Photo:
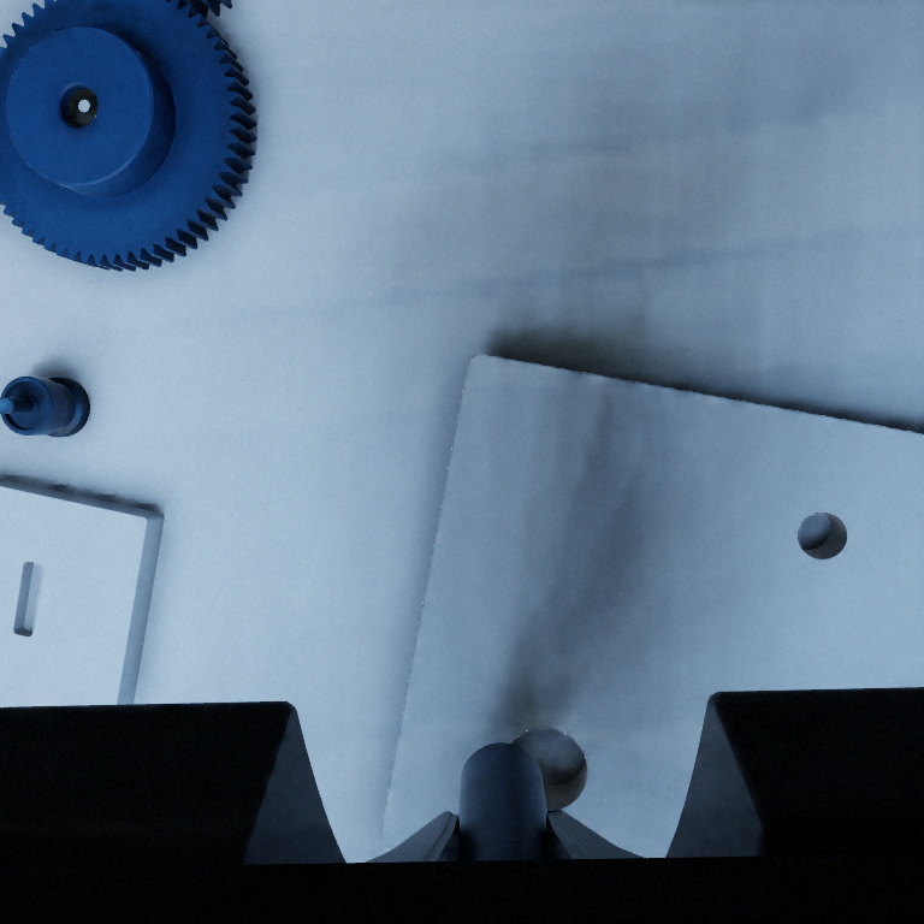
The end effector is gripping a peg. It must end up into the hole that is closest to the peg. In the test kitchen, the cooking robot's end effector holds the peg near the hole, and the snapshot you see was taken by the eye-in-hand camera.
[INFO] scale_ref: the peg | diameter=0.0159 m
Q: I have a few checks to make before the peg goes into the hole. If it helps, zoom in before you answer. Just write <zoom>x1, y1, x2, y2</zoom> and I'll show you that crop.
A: <zoom>350, 660, 600, 910</zoom>
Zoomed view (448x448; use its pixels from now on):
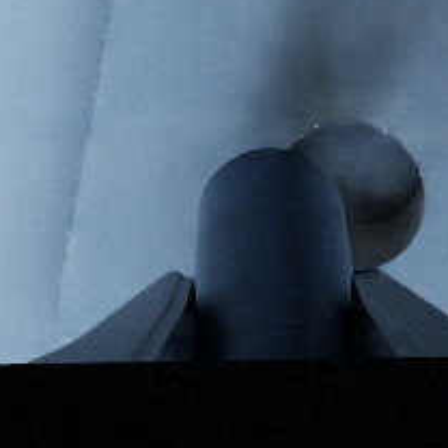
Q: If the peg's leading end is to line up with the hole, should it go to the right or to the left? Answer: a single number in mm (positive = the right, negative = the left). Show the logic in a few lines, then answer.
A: Leading end at (270, 219), hole at (349, 196)
Gap along the axis ≈ 11.7 mm
Pushed straight in, it lands at (282, 180)
Its miss has a component of 68.8 px to the left
Scale that way ≈ 8.81 px/mm
Offset = 68.8 / 8.81 = 7.8 mm
So: 7.8
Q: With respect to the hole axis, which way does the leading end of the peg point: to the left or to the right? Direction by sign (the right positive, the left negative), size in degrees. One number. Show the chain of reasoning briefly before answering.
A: Leading end at (270, 219)
30 mm back along its center line: (274, 347)
If it were straight, that would be at (234, 342)
The difference has a component of 40.2 px to the right
At about 11.12 px/mm, that's 40.2 / 11.12 = 3.6 mm
Its tail end leans asin(3.6 / 30) = 7° that way, so its leading end points to the left
So: -7
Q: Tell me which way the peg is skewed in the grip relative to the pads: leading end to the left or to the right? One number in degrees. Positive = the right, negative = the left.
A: 0
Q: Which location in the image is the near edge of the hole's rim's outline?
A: (366, 124)
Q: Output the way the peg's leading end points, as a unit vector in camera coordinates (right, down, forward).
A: [0.03, -0.05, 1.00]
